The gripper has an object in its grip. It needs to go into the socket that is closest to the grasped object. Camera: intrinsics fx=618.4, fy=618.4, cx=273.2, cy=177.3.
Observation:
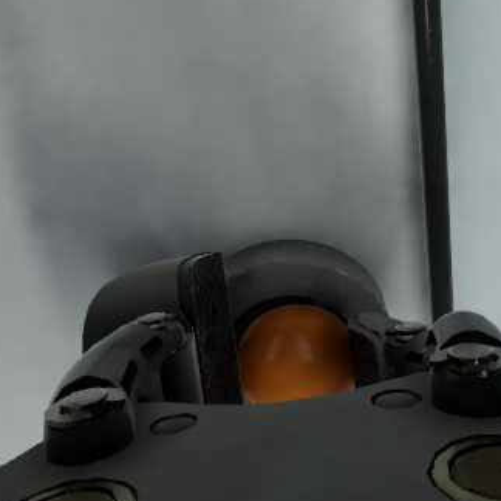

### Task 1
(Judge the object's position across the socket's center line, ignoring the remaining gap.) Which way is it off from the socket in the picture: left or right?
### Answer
Right
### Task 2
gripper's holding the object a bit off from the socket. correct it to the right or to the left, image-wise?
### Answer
to the left
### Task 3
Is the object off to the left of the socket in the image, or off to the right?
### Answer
It's off to the right.
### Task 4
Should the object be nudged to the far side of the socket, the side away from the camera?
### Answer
Yes
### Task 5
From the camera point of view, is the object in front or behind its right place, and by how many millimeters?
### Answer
In front, 2 mm
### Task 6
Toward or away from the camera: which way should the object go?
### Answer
Away from the camera
